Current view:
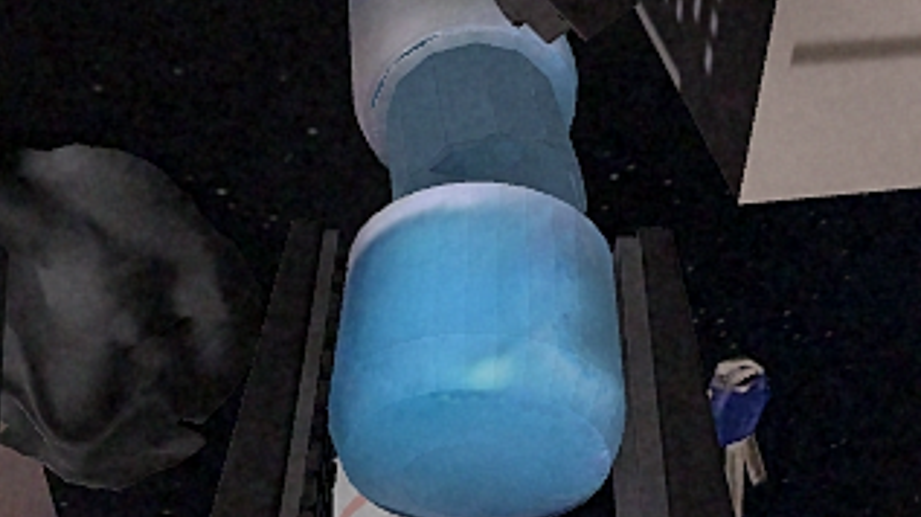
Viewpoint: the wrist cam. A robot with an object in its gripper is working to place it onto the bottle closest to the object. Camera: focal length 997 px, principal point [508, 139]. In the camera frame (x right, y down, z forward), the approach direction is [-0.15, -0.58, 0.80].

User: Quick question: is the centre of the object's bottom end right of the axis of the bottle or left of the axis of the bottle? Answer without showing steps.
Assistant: left

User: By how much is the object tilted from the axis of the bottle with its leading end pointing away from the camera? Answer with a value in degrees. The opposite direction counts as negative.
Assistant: -5

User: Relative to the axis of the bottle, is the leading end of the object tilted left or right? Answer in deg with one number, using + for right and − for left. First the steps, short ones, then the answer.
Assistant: Leading end at [481, 276]
30 mm back along its center line: [476, 464]
If it were straight, that would be at [512, 447]
The difference has a component of 40.0 px left
At about 8.19 px/mm, that's 40.0 / 8.19 = 4.9 mm
Its tail end leans asin(4.9 / 30) = 9° that way, so its leading end points right
Answer: +9

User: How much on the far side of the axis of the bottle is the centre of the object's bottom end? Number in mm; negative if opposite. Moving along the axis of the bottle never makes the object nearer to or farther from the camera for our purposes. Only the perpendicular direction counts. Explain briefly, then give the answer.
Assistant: Leading end at [481, 276], bottle at [492, 213]
Gap along the axis ≈ 22.8 mm
Pushed straight on, it lands at [463, 180]
Its miss has a component of 38.6 px closer to the camera
Scale that way ≈ 4.61 px/mm
Offset = 38.6 / 4.61 = 8.4 mm
Answer: -8.4

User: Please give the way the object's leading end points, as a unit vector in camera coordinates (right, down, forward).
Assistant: [0.00, -0.67, 0.74]

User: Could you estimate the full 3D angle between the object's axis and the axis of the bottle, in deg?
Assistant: 10°
